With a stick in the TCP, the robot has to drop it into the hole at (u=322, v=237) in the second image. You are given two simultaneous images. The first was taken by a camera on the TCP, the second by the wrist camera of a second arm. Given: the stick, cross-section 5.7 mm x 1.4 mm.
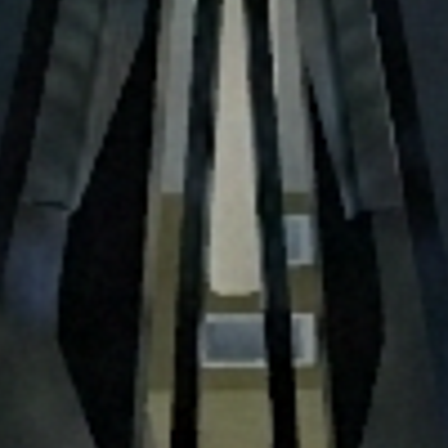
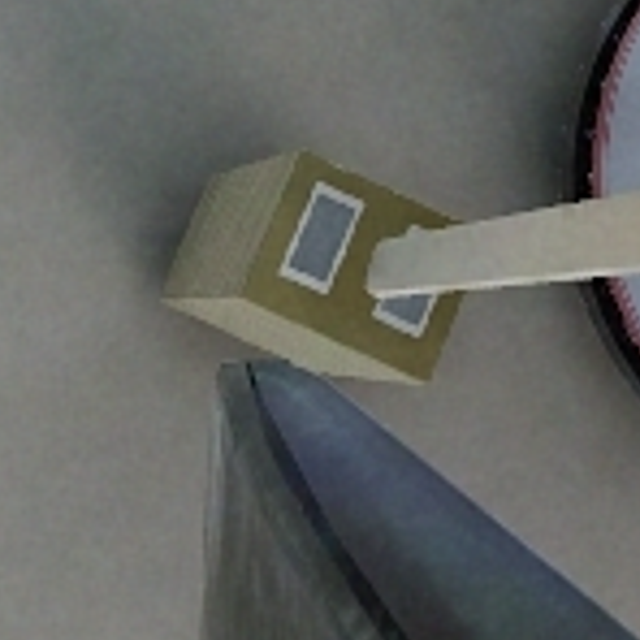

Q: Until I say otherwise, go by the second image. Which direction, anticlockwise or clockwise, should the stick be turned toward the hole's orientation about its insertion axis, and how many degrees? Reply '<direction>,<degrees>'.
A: clockwise,8.1

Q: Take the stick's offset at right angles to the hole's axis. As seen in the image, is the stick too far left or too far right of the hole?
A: Too far right

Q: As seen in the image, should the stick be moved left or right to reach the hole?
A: Left

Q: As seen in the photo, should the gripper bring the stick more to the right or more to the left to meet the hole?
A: It should bring it more to the left.

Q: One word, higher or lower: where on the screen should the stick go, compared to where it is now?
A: higher

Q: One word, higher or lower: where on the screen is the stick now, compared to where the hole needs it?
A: lower
